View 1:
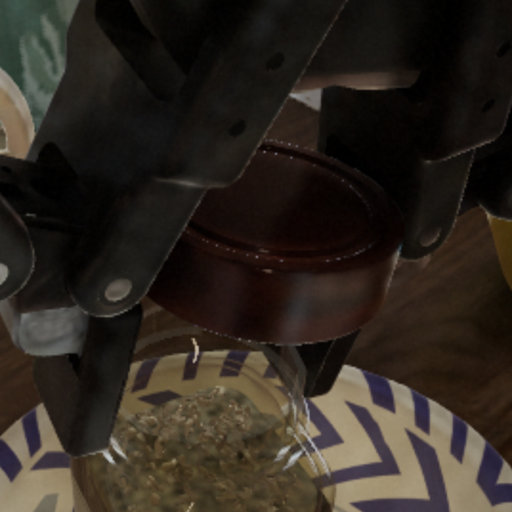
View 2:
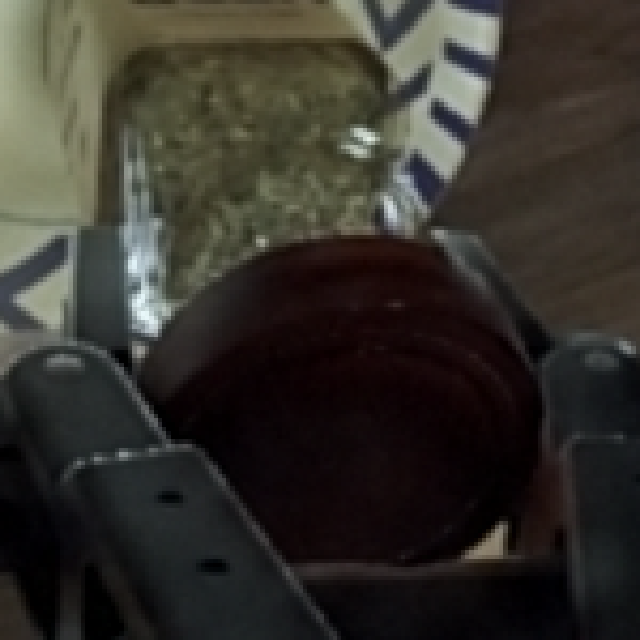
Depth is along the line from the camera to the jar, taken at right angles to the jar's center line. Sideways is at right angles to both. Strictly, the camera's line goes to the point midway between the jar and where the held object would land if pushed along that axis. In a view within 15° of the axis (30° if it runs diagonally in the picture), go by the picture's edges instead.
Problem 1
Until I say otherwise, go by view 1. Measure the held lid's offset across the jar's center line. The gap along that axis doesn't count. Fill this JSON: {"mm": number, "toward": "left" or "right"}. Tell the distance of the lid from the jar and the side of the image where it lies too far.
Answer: {"mm": 7.6, "toward": "right"}
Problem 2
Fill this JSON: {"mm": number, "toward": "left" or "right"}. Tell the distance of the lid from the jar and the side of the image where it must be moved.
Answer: {"mm": 7.6, "toward": "left"}
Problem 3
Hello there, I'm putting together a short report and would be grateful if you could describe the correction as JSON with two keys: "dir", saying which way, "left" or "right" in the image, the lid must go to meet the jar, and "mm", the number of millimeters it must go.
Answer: {"dir": "left", "mm": 7.6}
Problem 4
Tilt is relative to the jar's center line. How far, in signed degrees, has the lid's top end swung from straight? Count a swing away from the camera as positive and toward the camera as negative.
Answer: +5°
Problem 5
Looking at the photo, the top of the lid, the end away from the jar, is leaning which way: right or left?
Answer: right
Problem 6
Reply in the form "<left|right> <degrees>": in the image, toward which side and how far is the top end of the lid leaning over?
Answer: right 7
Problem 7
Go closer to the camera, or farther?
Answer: Farther.
